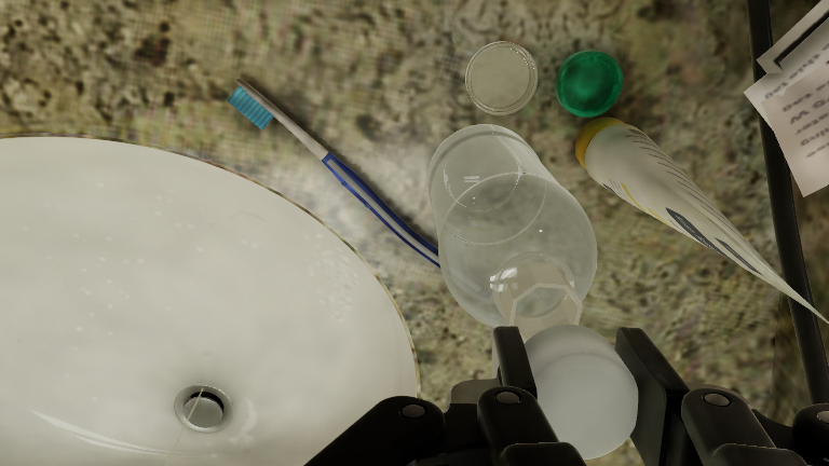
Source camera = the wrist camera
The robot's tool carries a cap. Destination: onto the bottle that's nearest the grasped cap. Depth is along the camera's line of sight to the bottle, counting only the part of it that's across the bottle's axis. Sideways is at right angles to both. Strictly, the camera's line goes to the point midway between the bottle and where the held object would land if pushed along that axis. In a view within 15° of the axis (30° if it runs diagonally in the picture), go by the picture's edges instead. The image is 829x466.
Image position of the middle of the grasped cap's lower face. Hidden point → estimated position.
(565, 375)
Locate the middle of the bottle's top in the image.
(545, 315)
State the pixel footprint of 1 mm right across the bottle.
3.2
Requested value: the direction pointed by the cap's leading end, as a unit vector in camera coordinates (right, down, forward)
[0.04, -0.18, 0.98]
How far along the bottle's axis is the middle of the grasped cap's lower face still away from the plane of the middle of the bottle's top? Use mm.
30.2 mm
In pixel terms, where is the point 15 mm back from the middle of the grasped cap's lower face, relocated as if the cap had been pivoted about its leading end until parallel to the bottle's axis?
(581, 411)
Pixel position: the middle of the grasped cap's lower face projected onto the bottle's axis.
(570, 371)
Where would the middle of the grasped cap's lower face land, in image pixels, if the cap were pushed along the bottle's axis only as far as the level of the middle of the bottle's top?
(541, 319)
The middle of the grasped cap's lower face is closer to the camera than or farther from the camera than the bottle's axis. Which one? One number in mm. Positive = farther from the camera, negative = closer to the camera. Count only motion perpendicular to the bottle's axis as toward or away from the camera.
0.7
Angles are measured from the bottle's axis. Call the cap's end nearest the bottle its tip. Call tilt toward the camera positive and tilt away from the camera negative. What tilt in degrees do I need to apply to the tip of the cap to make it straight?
+11°
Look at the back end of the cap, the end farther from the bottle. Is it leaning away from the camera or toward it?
Toward it
